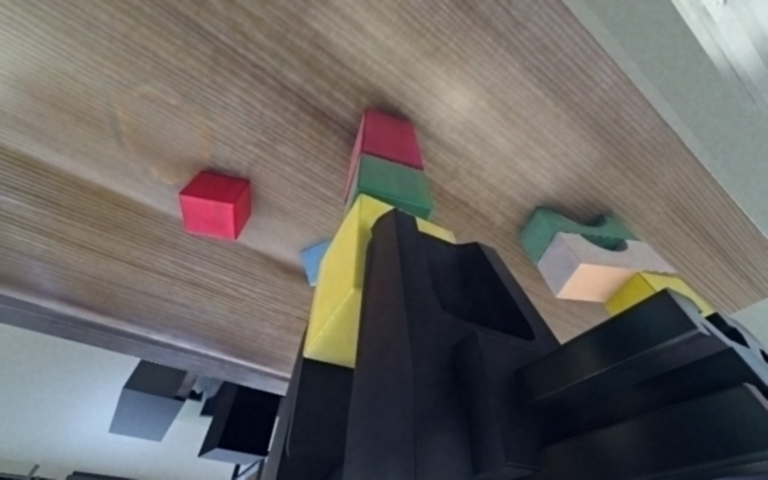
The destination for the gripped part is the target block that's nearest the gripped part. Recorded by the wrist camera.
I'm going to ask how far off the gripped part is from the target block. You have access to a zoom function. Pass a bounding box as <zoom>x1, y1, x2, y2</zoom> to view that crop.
<zoom>240, 50, 500, 310</zoom>
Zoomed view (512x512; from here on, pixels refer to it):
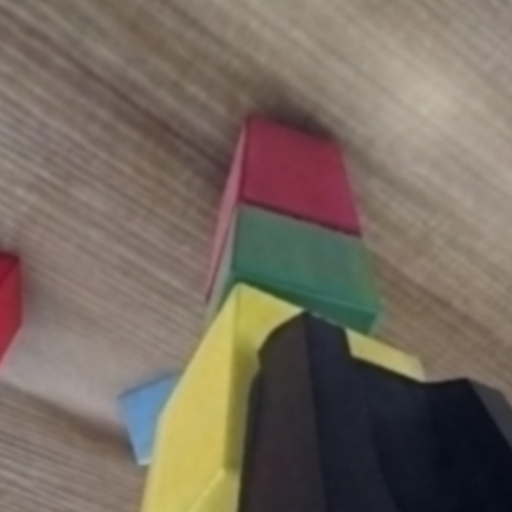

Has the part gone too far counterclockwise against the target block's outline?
No

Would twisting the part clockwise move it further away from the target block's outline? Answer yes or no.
Yes

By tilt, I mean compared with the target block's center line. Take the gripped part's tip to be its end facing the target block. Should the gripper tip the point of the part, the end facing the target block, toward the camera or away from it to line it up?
Away from it

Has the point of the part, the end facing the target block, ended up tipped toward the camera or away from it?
Toward the camera

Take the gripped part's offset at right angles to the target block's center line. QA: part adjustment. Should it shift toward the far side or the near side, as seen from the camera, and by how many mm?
Far side, 11.6 mm

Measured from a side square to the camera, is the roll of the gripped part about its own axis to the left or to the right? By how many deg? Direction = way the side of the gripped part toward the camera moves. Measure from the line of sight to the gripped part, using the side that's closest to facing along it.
right, 28.9°

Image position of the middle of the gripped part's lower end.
(283, 388)

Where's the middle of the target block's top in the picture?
(284, 354)

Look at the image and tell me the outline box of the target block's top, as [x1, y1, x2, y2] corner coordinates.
[193, 268, 386, 424]

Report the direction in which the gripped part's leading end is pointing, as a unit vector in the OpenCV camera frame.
[-0.01, -0.68, 0.73]

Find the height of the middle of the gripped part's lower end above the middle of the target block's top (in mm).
23.9 mm

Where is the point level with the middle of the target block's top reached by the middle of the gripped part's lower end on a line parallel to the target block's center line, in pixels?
(282, 302)
